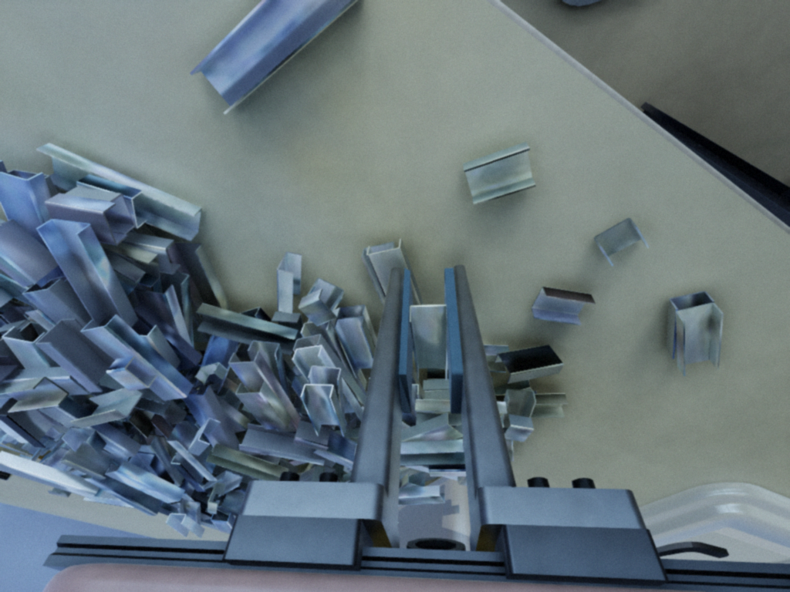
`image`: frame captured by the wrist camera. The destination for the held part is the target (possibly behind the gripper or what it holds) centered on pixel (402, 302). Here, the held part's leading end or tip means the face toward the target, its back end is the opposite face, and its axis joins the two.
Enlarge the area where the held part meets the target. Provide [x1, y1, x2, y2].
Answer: [290, 170, 520, 400]
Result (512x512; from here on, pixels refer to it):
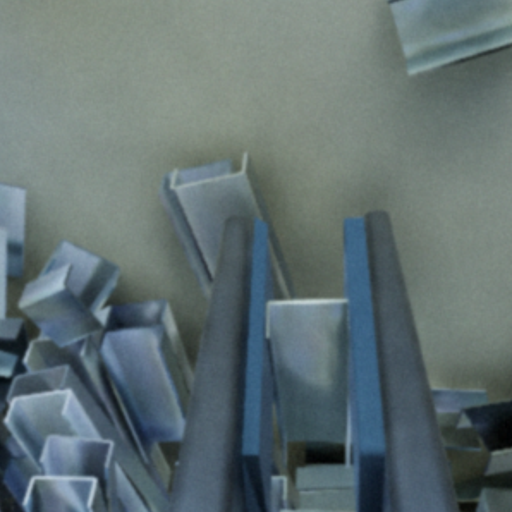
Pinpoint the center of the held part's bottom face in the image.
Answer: (312, 379)
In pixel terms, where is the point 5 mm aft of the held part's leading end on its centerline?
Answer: (313, 406)
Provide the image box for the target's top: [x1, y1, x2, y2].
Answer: [167, 172, 319, 391]
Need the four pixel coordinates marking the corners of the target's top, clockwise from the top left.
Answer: (167, 189), (245, 172), (319, 381), (255, 391)
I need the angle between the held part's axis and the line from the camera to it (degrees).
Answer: 63°
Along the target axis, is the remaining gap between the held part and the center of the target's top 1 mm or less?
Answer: No
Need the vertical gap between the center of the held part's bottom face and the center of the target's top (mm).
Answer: 11.0 mm
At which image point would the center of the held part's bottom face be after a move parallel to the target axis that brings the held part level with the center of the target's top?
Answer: (313, 333)
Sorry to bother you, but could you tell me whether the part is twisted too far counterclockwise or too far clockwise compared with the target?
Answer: Clockwise
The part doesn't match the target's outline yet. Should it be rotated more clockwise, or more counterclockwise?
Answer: It should be rotated more counterclockwise.
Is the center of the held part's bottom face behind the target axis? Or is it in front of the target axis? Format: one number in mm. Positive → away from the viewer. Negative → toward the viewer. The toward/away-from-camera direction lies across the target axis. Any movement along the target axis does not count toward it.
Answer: 8.7
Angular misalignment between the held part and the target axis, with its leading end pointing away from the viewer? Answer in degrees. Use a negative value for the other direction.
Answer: -15
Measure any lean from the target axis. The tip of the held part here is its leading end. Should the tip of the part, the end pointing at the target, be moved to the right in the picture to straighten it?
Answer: Yes
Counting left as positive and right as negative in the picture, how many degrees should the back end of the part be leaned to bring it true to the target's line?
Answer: 3°
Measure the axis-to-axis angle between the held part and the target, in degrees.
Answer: 15°
